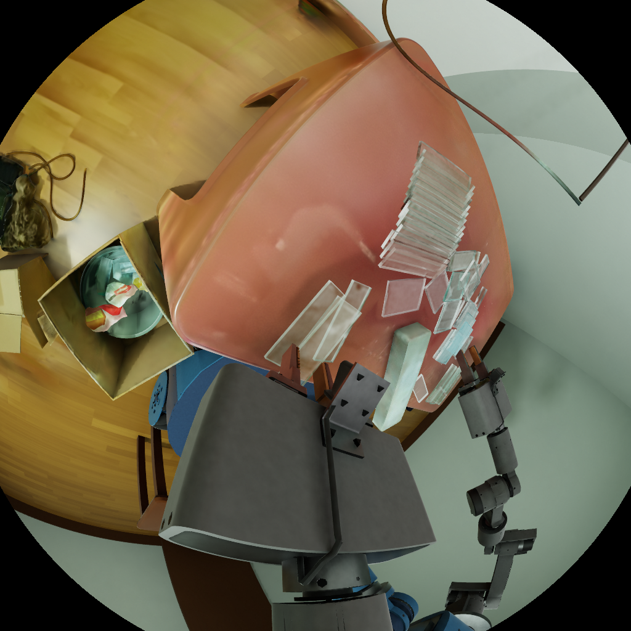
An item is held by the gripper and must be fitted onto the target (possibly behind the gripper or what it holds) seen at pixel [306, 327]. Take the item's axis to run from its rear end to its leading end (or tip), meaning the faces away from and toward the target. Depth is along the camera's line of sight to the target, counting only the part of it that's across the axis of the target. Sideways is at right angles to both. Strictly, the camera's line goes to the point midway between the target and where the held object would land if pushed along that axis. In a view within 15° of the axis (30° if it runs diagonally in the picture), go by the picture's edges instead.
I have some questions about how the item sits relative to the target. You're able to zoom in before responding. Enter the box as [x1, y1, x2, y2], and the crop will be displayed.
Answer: [240, 230, 400, 390]
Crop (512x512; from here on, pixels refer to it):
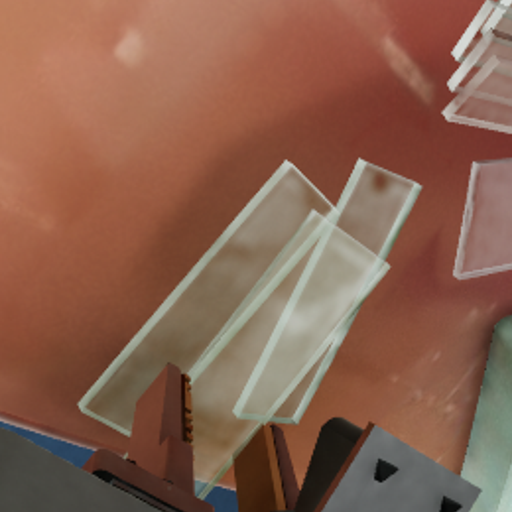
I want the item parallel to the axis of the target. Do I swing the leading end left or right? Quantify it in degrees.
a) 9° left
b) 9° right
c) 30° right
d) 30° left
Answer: a
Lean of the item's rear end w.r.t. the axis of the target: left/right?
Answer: Left
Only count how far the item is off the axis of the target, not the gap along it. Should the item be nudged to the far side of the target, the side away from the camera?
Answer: No
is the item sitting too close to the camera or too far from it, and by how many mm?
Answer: too far from the camera, 6.9 mm
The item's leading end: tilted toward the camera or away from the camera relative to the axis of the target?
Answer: Away
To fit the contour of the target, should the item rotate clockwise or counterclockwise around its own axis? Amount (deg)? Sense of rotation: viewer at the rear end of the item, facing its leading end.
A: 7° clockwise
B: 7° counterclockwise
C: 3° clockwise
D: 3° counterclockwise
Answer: A
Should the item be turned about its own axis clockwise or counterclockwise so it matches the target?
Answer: Clockwise
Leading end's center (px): (245, 371)
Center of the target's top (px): (212, 311)
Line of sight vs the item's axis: 28°
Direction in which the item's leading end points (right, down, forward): [-0.16, -0.33, 0.93]
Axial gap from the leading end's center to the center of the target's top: 20.2 mm
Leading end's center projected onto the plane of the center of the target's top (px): (213, 334)
